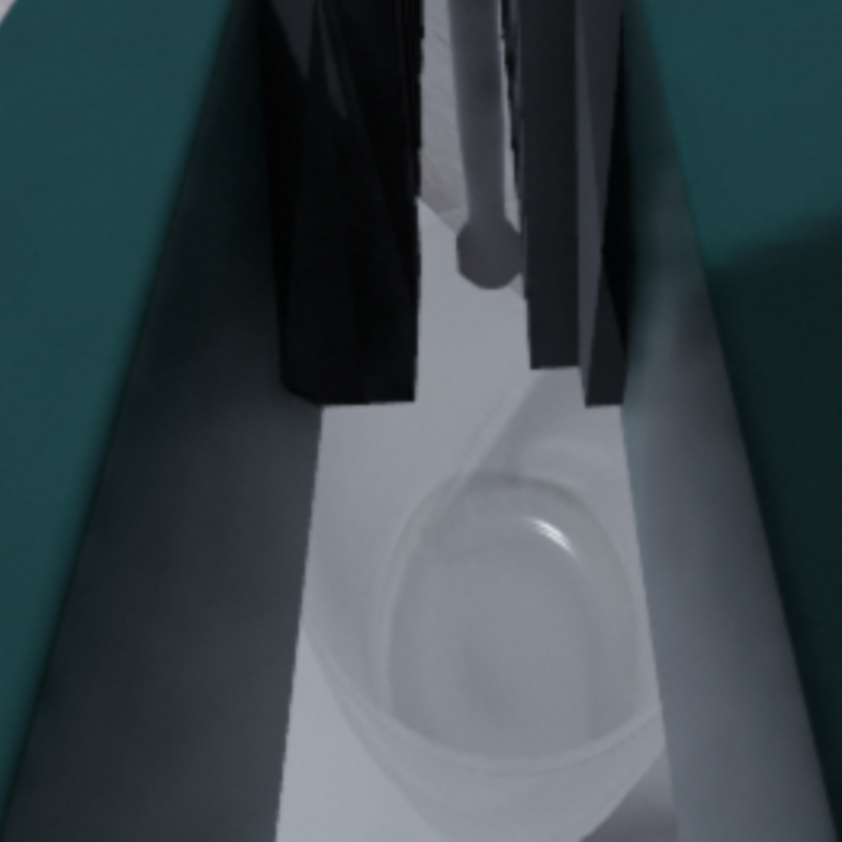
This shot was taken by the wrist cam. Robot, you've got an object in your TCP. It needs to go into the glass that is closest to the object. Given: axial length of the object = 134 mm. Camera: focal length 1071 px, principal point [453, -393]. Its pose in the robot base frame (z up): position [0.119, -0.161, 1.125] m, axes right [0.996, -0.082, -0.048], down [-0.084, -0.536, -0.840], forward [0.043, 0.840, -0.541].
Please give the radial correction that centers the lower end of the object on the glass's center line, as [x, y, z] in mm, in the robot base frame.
[0.5, -5.5, 0.0]
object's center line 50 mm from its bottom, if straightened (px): [478, 60]
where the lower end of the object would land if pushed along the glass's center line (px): [497, 394]
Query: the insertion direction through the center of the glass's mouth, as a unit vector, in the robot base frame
[0.00, 0.00, -1.00]
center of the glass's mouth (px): [505, 437]
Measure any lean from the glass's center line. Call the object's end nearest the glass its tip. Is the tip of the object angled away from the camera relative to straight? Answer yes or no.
yes
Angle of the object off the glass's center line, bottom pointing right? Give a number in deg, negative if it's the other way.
0
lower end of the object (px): [491, 285]
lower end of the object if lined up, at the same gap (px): [500, 330]
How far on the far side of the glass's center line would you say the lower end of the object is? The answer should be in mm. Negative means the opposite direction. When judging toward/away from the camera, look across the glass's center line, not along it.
+5.5
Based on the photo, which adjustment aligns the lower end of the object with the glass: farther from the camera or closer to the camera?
closer
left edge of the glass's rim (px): [282, 448]
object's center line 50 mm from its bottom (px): [477, 73]
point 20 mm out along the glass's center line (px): [502, 376]
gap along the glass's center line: 33.3 mm
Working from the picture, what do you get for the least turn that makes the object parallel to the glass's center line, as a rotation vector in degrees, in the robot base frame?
[-2, 0, 0]
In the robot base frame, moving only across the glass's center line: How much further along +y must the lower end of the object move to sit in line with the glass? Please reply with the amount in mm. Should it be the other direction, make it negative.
-5.5
